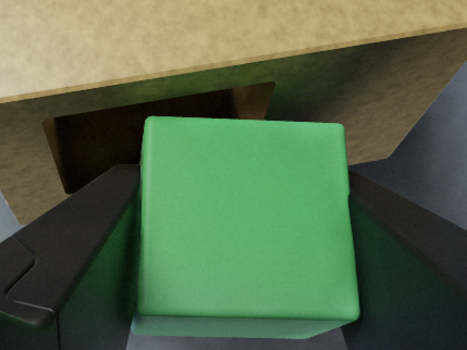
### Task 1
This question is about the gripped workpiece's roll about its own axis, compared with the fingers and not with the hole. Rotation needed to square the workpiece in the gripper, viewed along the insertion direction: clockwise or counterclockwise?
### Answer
Counterclockwise
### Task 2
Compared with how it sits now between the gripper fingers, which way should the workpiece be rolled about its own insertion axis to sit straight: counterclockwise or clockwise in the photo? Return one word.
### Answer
counterclockwise
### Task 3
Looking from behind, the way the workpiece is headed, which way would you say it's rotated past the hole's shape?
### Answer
Clockwise.
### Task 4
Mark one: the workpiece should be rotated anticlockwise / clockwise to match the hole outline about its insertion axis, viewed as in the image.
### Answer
anticlockwise
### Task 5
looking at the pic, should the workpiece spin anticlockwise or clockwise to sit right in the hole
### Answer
anticlockwise
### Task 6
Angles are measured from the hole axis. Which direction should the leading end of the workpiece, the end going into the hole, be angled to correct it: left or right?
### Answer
left
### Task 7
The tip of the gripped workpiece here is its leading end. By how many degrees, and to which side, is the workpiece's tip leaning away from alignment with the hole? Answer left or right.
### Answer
13 degrees, right
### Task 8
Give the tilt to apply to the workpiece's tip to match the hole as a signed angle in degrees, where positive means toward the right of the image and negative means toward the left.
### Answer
-13°
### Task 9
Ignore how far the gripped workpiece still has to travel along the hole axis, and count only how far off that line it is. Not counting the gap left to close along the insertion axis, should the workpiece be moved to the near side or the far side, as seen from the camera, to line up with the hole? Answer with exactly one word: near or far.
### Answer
far
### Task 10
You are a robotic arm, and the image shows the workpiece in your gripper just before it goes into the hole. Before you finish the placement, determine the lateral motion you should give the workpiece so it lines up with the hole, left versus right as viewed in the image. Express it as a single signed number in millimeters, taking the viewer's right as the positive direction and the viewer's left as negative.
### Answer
-11.6 mm
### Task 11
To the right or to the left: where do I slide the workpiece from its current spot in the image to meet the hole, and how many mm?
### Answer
To the left, 11.6 mm
